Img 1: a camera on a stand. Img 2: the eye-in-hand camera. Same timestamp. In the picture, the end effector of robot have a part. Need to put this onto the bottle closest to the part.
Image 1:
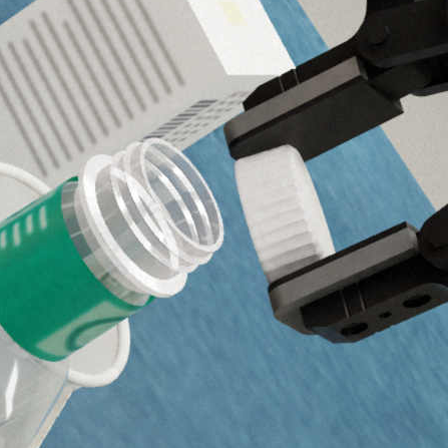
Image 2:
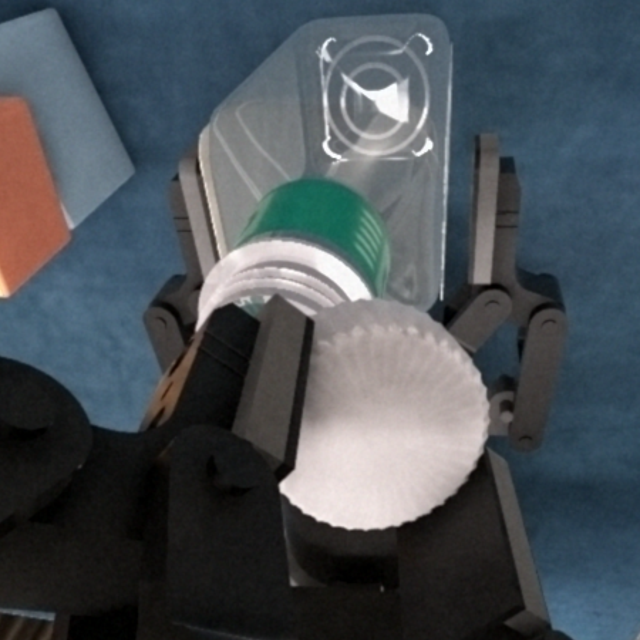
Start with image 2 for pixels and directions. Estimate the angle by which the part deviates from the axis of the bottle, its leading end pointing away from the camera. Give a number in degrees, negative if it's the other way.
+17

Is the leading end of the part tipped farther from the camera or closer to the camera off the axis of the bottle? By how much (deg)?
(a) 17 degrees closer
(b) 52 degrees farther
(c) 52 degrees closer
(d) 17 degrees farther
d

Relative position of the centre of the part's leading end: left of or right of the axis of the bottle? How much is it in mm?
right, 17 mm

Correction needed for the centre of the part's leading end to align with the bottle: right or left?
left

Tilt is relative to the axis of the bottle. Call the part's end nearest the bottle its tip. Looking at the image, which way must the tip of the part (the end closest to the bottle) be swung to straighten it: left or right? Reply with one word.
right

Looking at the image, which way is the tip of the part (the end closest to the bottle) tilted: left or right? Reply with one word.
left

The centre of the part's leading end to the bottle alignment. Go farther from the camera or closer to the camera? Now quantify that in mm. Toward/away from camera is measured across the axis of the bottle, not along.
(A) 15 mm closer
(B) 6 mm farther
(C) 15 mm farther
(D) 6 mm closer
B

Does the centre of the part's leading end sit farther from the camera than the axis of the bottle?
no
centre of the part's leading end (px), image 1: (260, 236)
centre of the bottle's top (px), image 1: (182, 194)
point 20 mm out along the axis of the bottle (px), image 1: (250, 151)
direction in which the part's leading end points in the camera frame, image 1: [-0.94, 0.31, 0.12]
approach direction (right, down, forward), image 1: [-0.78, 0.49, 0.39]
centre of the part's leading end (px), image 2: (364, 402)
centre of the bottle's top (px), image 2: (274, 368)
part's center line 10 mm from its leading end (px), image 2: (375, 426)
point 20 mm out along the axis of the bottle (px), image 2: (248, 436)
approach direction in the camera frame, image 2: [0.12, -0.67, 0.73]
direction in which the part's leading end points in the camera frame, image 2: [-0.16, -0.48, 0.86]
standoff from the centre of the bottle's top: 9 mm
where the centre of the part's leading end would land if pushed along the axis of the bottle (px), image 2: (370, 371)
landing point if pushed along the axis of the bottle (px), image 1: (228, 255)
